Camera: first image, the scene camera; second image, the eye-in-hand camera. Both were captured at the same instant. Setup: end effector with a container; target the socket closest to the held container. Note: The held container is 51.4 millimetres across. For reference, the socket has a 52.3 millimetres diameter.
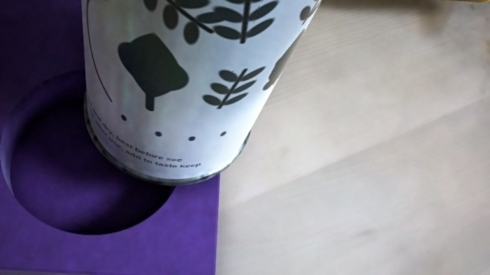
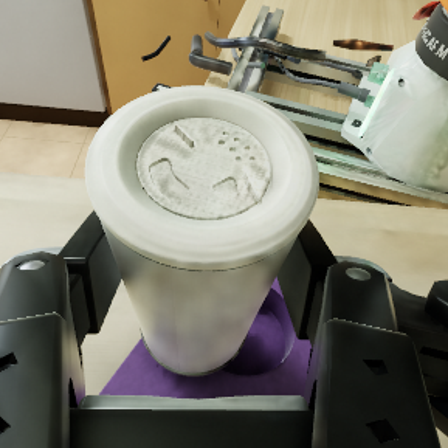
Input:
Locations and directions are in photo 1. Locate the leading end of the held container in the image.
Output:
[171, 109]
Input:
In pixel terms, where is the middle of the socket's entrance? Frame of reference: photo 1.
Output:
[97, 146]
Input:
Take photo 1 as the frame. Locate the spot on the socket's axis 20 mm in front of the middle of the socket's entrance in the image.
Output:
[99, 121]
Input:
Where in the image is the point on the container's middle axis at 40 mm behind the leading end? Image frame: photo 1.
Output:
[190, 25]
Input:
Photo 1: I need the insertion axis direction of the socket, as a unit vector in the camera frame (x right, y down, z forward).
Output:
[-0.29, 0.35, 0.89]
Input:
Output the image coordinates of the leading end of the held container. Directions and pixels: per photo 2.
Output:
[194, 320]
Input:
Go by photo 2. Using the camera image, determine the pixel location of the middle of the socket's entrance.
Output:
[243, 322]
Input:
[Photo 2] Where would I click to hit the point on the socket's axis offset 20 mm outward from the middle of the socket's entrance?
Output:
[249, 303]
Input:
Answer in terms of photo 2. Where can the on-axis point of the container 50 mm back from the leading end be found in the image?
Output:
[197, 276]
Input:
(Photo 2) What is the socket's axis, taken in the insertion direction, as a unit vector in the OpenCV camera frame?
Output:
[-0.10, 0.59, 0.80]
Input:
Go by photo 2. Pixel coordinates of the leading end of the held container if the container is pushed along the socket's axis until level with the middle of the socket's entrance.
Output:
[194, 324]
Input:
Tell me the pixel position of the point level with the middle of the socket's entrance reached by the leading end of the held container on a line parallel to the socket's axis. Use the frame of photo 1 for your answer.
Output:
[168, 115]
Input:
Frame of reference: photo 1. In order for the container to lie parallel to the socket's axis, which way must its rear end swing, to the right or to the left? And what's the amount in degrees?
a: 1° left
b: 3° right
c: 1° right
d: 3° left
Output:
b
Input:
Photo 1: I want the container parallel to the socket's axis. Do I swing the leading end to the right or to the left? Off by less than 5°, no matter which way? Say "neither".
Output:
neither
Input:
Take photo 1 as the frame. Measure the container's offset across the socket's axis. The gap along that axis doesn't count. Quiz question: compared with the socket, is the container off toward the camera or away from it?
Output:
Away from it
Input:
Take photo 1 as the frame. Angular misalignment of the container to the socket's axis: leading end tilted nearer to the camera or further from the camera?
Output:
Nearer
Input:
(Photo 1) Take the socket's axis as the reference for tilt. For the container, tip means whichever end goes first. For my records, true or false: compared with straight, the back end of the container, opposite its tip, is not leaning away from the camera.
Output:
False
